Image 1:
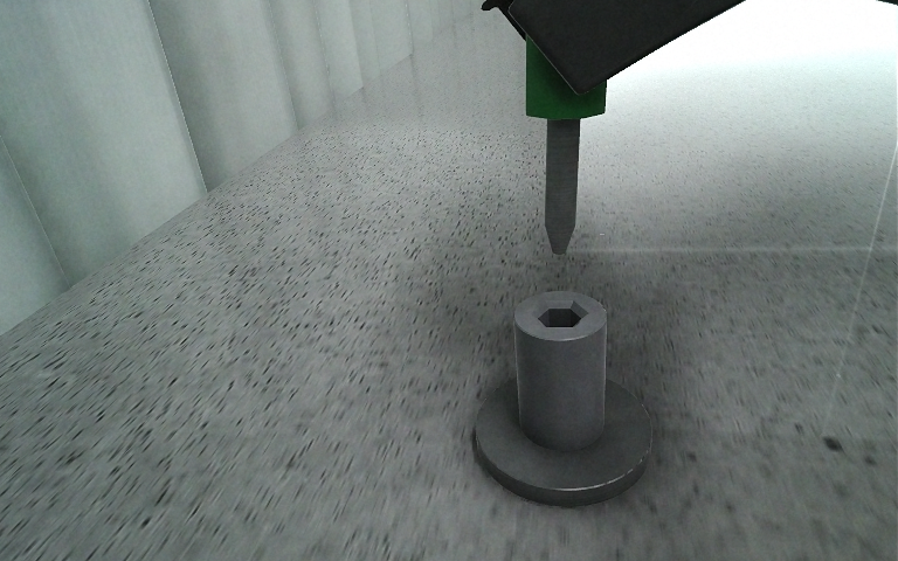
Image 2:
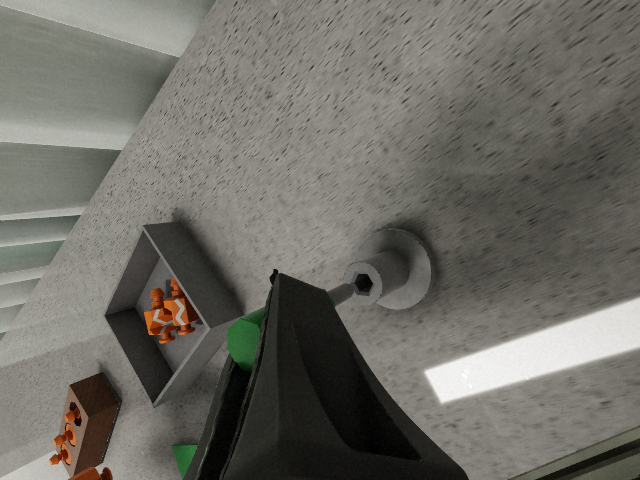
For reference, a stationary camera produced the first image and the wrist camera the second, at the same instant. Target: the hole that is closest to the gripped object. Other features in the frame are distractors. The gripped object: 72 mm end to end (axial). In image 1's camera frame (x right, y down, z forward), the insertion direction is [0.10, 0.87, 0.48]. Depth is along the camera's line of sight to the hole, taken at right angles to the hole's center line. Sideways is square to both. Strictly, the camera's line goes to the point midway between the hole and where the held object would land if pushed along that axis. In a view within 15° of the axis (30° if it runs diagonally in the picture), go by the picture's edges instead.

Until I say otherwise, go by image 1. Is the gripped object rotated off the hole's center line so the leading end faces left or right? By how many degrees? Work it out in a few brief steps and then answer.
Leading end at [559, 252]
30 mm back along its center line: [563, 122]
If it were straight, that would be at [556, 124]
The difference has a component of 7.0 px right
At about 4.84 px/mm, that's 7.0 / 4.84 = 1.4 mm
Its tail end leans asin(1.4 / 30) = 3° that way, so its leading end points left
Answer: left, 3°
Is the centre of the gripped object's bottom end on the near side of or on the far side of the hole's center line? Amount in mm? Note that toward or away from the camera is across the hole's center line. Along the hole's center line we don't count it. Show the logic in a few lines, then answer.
Image 1: leading end at [559, 252], hole at [559, 313]
Image 2: leading end at [352, 287], hole at [362, 283]
Let g be the gap along the axis, d the offset away from image 1's camera, and s the offset to the right in image 1
s ≈ 0.2 mm
In image 1 it looks 14.1 mm out along the axis: 0.85 g + 0.53 d = 14.1
In image 2 it looks 4.6 mm out along the axis: 0.53 g - 0.84 d - 0.09 s = 4.6
Solving: g = 14.4 mm, d = 3.6 mm
Answer: far side, 3.6 mm
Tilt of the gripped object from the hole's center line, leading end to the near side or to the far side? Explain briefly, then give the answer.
If it were straight, the gripped object would be seen about 63° from end-on
It's seen about 67° from end-on
Its tail end leans 67 - 63 = 4° to the far side, so its leading end points to the near side
Answer: near side
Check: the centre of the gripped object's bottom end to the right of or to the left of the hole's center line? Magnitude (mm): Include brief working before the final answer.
Leading end at [559, 252], hole at [559, 313]
Gap along the axis ≈ 14.4 mm
Pushed straight in, it lands at [560, 305]
Its miss has a component of 0.8 px right
Scale that way ≈ 4.2 px/mm
Offset = 0.8 / 4.2 = 0.2 mm
Answer: right, 0.2 mm
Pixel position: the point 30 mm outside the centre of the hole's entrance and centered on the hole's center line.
[557, 195]
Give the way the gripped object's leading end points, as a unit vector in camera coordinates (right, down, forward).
[0.05, 0.90, 0.42]
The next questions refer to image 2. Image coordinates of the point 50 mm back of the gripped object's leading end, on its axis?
[289, 322]
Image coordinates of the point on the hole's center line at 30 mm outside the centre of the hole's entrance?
[328, 299]
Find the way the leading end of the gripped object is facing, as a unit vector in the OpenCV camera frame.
[0.50, -0.14, 0.85]
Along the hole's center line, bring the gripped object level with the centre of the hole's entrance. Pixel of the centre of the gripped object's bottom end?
[367, 280]
